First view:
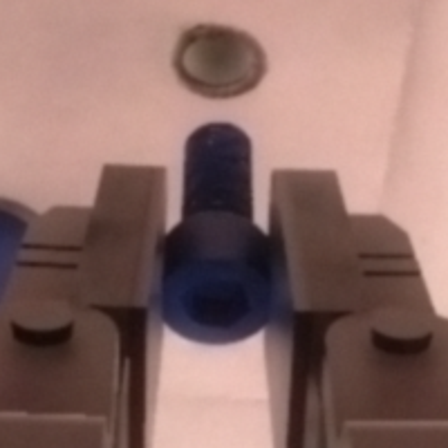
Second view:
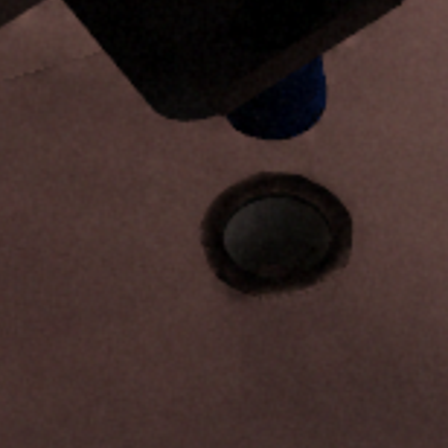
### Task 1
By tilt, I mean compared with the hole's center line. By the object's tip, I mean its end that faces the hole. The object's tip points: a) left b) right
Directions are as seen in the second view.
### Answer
b
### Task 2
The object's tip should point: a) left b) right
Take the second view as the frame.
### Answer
a
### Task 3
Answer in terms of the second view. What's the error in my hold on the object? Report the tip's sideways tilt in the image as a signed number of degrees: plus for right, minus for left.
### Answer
6°
